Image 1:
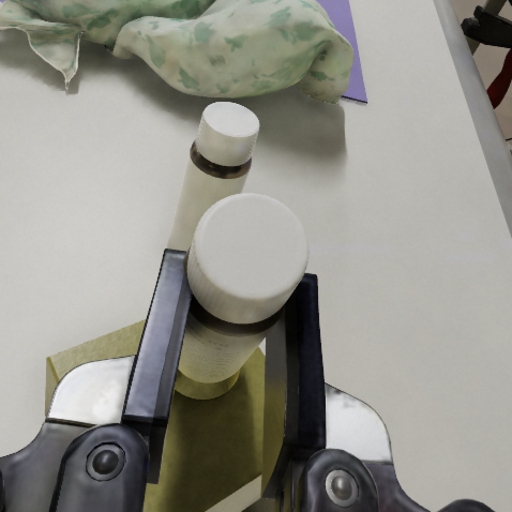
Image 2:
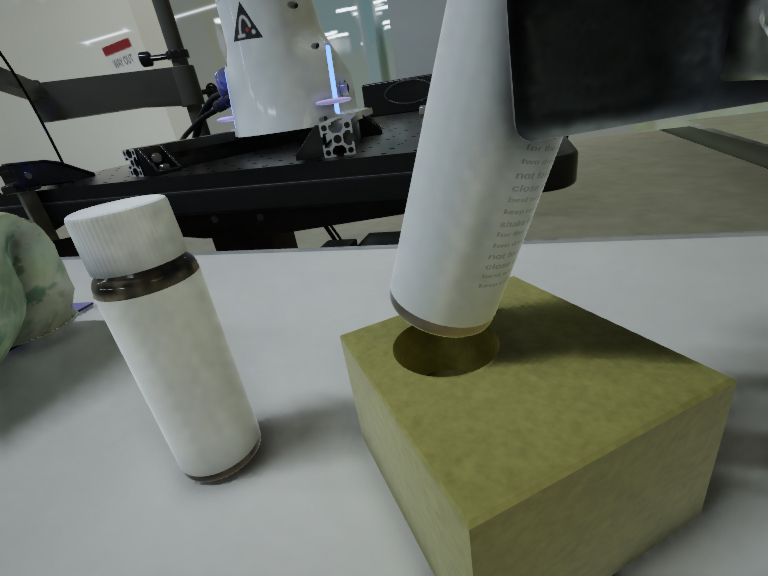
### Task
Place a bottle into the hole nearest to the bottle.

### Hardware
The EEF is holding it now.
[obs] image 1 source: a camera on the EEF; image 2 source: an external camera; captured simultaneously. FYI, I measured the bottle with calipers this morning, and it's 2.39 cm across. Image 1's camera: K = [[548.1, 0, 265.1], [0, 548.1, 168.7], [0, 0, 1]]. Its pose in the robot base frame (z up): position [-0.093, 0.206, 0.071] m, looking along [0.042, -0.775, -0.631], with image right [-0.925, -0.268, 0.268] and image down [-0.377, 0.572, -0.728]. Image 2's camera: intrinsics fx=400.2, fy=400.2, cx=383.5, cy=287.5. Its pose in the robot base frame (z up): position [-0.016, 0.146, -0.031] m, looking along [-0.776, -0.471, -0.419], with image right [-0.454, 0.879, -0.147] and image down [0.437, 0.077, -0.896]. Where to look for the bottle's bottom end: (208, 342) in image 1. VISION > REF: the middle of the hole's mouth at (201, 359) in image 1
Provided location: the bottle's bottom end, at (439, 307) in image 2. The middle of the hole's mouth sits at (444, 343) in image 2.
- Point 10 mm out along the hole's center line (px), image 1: (207, 342)
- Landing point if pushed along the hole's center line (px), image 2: (442, 342)

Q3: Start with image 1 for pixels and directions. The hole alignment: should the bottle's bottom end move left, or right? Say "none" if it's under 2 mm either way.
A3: none

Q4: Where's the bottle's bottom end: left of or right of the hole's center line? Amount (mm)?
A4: 0.2 mm right

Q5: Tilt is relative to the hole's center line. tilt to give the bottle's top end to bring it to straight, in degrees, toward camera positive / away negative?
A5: -19°

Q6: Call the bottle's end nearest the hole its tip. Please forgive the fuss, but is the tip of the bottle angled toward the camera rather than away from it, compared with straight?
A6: No
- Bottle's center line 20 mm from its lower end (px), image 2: (462, 227)
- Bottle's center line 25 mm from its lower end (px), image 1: (218, 320)
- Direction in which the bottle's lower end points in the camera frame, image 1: [-0.19, 0.49, 0.85]

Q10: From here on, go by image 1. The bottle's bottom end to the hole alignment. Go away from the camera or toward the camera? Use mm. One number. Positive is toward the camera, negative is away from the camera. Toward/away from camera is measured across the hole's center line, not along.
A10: 0.5
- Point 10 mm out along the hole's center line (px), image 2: (441, 306)
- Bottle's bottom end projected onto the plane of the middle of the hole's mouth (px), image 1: (202, 358)

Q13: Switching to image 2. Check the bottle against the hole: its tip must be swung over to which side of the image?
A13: Right

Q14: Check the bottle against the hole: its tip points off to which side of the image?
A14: Left
